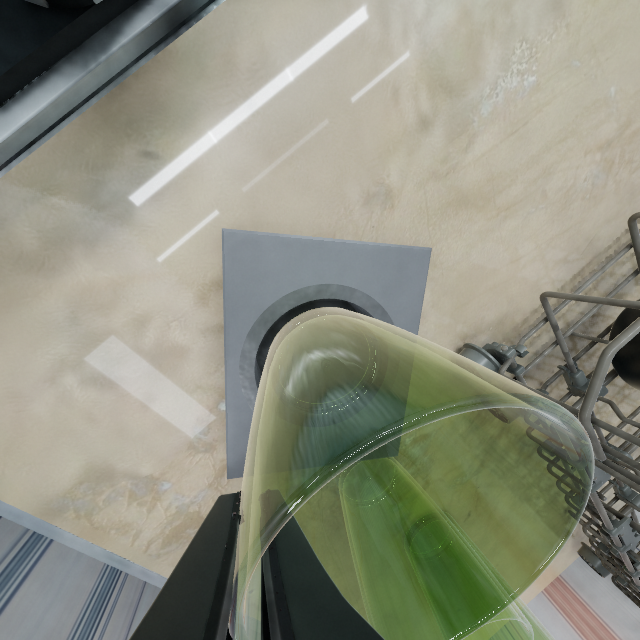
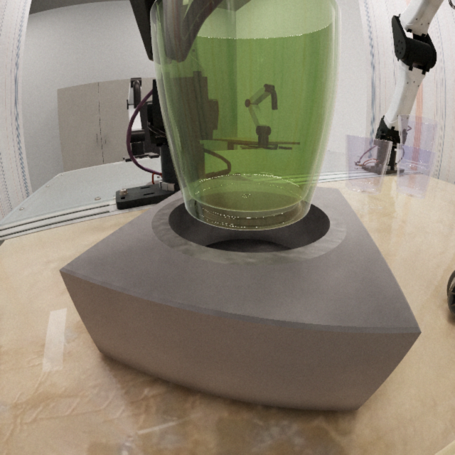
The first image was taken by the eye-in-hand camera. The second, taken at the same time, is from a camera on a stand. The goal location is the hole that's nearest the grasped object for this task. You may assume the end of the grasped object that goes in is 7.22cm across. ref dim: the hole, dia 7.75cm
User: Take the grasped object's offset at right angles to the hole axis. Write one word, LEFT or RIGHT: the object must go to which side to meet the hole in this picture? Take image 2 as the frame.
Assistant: RIGHT

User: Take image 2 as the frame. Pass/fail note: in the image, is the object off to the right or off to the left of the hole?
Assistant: Off to the left

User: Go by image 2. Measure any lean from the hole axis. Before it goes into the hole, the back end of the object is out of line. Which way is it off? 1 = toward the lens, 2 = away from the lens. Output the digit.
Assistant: 1

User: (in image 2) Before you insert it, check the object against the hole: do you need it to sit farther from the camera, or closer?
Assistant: Closer

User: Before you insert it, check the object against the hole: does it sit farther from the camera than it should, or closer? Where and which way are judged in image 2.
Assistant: Farther
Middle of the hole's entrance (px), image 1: (325, 366)
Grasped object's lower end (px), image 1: (324, 361)
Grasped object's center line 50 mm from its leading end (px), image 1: (360, 425)
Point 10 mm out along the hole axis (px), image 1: (330, 374)
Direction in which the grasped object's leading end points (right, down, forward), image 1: [-0.25, -0.31, 0.92]
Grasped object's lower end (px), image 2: (247, 201)
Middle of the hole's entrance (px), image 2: (249, 212)
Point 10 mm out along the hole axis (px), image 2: (249, 192)
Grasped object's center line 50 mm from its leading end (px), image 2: (248, 98)
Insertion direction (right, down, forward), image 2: [0.01, 0.91, 0.41]
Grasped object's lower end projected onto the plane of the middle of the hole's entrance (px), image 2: (247, 208)
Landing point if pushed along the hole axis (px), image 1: (322, 358)
